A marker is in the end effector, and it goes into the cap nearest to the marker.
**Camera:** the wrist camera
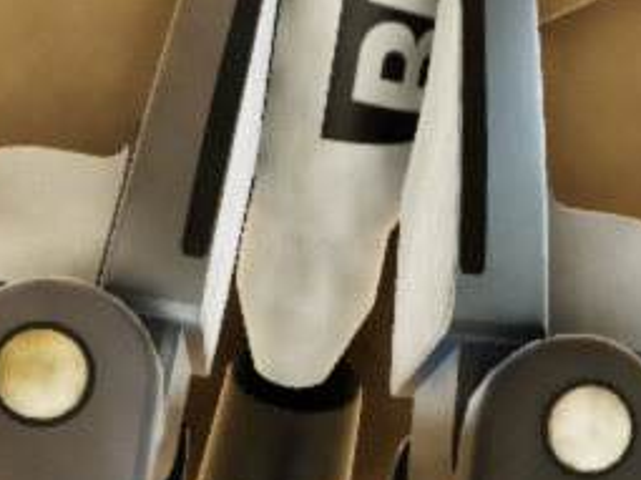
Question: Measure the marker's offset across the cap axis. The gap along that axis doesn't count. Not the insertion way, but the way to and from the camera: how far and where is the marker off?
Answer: 2.6 mm too close to the camera
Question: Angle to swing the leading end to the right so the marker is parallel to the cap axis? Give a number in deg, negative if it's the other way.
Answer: -1
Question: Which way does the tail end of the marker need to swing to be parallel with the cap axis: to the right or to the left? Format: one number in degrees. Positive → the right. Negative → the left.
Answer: 1
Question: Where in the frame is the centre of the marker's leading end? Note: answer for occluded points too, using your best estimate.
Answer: (291, 366)
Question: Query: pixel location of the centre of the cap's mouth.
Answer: (295, 377)
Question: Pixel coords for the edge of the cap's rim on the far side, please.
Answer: (301, 346)
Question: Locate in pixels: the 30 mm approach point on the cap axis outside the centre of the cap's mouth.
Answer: (343, 125)
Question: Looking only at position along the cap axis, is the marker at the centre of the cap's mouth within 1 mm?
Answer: no
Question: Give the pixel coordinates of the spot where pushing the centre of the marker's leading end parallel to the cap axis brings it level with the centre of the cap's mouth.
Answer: (287, 388)
